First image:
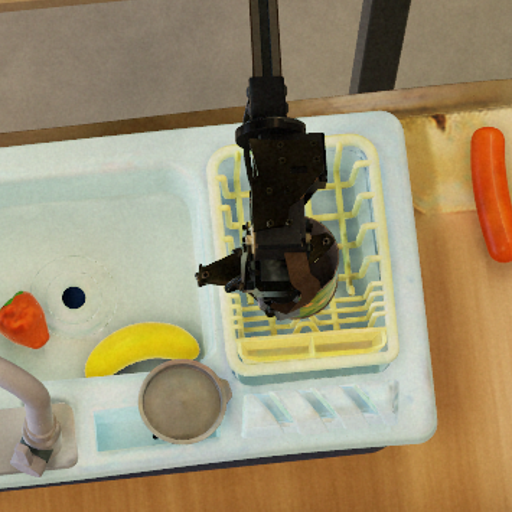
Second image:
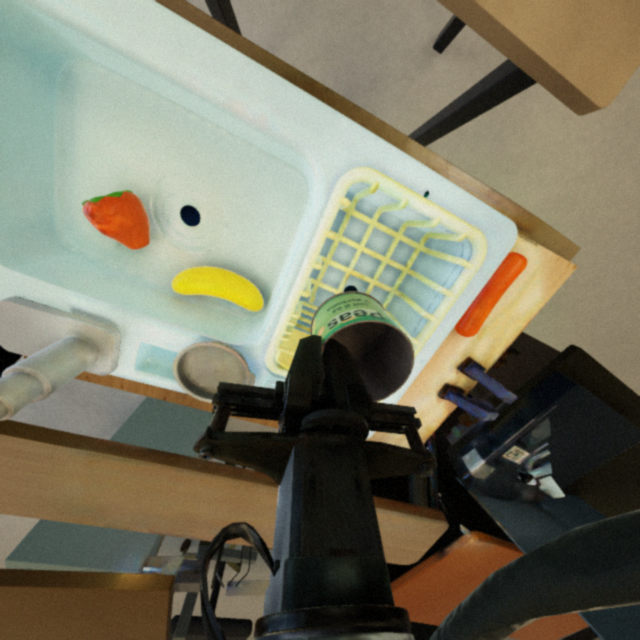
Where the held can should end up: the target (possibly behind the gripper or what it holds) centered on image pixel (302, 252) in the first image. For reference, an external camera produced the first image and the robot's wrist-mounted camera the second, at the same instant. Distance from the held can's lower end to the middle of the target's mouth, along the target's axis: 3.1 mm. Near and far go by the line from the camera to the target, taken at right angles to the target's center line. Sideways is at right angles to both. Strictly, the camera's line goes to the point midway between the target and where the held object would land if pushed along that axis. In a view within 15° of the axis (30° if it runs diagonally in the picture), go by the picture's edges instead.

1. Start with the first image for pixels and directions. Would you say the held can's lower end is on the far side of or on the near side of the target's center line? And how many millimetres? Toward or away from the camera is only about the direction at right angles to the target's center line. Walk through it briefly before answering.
The first image: leading end at [294, 277], target at [302, 252]
The second image: leading end at [349, 328], target at [368, 310]
Let g be the gap along the axis, d the offset away from the first image's camera, and s the offset to the right in the first image
s ≈ -3.8 mm
In the first image it looks -19.6 mm out along the axis: 0.29 g + 0.96 d = -19.6
In the second image it looks 3.5 mm out along the axis: 0.45 g - 0.25 d + 0.86 s = 3.5
Solving: g = 3.2 mm, d = -21.4 mm
Answer: 21.4 mm to the near side
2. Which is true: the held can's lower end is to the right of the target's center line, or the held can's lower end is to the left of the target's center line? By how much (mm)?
3.8 mm left
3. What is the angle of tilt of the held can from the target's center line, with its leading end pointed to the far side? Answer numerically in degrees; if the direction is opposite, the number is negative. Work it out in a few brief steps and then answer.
If it were straight, the held can would be seen about 16° from end-on
It's seen about 17° from end-on
Its back end leans 17 - 16 = 1° to the far side, so its leading end points to the near side
Answer: -1
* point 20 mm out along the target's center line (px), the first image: [303, 244]
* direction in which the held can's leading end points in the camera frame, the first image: [-0.01, 0.29, 0.96]
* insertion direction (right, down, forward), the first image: [-0.02, 0.28, 0.96]
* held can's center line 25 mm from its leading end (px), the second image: [355, 343]
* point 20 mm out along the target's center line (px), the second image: [375, 320]
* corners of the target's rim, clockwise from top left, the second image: [354, 170], [486, 245], [377, 401], [268, 366]
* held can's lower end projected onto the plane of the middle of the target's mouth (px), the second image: [348, 327]
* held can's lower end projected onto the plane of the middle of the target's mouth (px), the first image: [294, 278]
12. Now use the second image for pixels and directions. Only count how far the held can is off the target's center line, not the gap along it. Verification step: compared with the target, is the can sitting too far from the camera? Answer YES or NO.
YES
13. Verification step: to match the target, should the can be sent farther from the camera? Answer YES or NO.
NO
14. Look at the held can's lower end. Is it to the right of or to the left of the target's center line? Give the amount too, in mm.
21.2 mm left
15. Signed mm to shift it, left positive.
-21.2 mm
